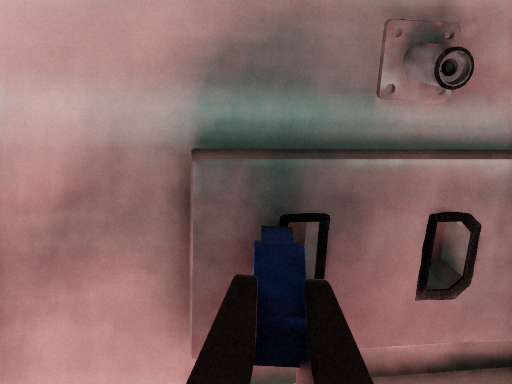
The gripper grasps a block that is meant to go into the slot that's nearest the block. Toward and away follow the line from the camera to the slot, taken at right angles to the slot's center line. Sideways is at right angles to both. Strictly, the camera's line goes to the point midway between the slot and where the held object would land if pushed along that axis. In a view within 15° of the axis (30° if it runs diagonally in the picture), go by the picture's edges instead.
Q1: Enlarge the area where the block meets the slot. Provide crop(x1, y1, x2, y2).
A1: crop(170, 144, 410, 384)
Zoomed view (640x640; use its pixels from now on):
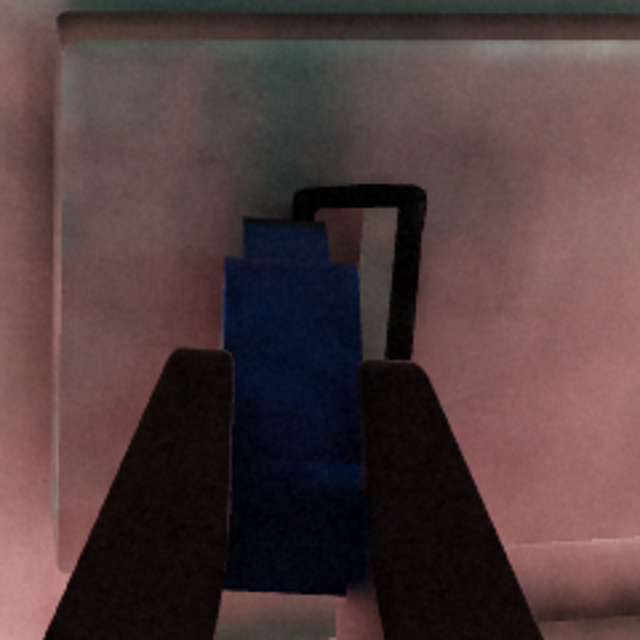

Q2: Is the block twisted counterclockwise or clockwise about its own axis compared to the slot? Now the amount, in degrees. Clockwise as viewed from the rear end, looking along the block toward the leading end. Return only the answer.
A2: Clockwise, 1 degree

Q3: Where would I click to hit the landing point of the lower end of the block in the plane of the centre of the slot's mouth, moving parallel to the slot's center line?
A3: x=257, y=284

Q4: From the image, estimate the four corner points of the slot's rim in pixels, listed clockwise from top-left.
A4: x=314, y=207, x=402, y=206, x=383, y=411, x=299, y=415

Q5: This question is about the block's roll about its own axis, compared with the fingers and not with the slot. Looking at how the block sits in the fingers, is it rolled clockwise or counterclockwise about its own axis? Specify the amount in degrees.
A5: Counterclockwise, 1 degree

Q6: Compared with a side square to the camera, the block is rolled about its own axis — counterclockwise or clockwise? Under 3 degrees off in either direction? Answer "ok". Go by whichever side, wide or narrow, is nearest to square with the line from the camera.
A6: Clockwise

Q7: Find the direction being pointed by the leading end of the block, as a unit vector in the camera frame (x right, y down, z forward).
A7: [0.00, -0.34, 0.94]

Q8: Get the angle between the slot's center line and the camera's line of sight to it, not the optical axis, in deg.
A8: 30 degrees

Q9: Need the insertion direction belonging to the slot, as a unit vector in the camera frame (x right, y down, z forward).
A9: [-0.17, -0.32, 0.93]

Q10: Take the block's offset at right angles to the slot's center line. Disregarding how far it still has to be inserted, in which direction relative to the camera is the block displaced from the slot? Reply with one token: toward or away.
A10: toward

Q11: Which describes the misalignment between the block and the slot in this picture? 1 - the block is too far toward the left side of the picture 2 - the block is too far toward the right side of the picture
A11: 1

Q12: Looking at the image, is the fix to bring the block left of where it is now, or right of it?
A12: The fix is to bring it right.

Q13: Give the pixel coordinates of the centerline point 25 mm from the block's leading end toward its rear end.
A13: x=287, y=510

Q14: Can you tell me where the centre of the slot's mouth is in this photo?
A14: x=349, y=312

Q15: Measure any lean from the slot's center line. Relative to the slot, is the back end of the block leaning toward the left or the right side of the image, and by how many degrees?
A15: Toward the left side, 9 degrees
